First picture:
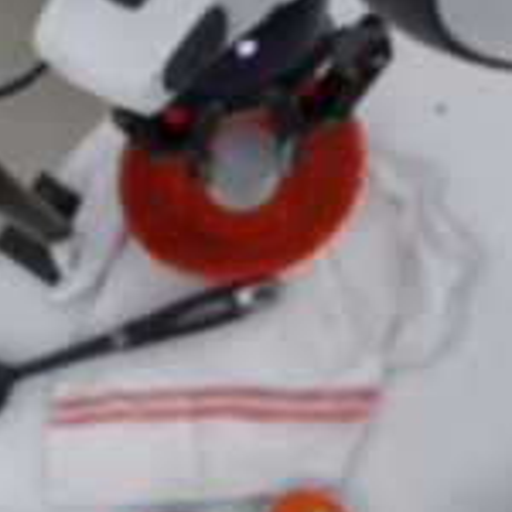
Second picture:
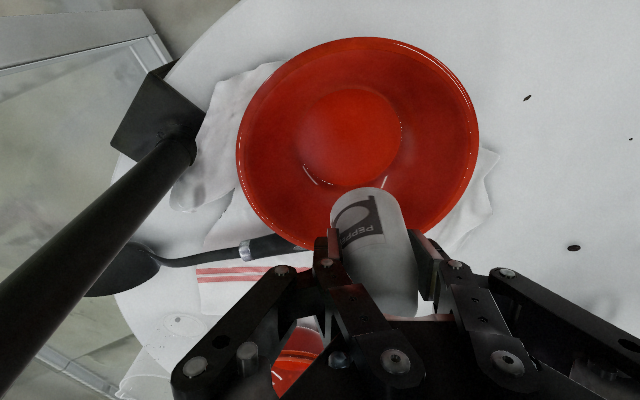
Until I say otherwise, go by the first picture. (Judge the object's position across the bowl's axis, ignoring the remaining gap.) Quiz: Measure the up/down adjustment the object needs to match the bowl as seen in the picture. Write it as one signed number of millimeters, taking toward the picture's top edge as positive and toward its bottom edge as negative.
+15 mm
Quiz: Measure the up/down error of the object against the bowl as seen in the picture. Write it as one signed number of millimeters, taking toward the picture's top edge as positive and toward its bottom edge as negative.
-15 mm
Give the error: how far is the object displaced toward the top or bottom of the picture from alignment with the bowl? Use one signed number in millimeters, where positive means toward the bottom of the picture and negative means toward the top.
+15 mm
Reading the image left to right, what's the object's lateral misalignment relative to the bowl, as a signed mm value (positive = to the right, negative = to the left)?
+6 mm
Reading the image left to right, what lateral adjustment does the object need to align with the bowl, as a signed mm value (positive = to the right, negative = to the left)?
-6 mm
